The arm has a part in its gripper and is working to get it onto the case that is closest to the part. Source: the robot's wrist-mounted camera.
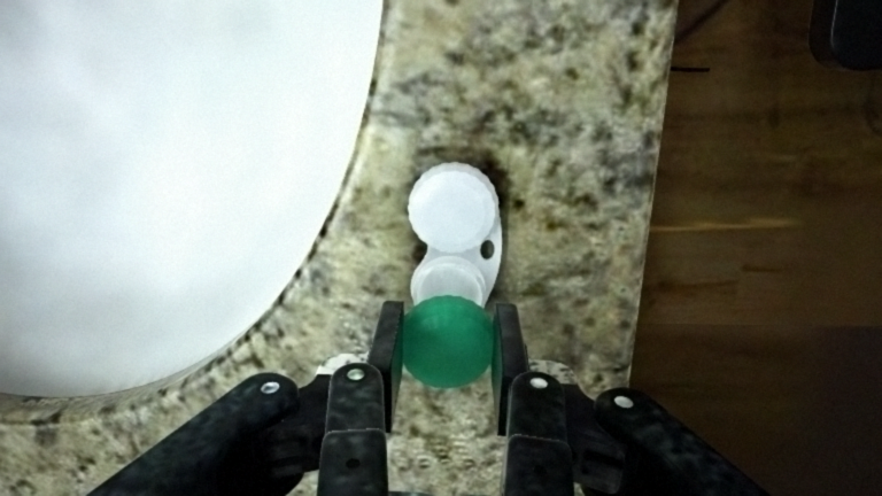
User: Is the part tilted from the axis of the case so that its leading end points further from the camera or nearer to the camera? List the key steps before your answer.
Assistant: If it were straight, the part would be seen about 29° from end-on
It's seen about 35° from end-on
Its back end leans 35 - 29 = 6° further from the camera, so its leading end points nearer to the camera
Final answer: nearer
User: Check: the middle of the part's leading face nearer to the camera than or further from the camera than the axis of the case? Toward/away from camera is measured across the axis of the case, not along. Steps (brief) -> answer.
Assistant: Leading end at (446, 336), case at (449, 297)
Gap along the axis ≈ 21.9 mm
Pushed straight on, it lands at (448, 307)
Its miss has a component of 10.1 px further from the camera
Scale that way ≈ 2.47 px/mm
Offset = 10.1 / 2.47 = 4.1 mm
Final answer: further
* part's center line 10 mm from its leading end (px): (447, 354)
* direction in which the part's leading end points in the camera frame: [-0.03, -0.43, 0.90]
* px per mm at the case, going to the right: 2.7
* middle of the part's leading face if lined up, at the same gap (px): (447, 325)
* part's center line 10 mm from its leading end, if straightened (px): (445, 351)
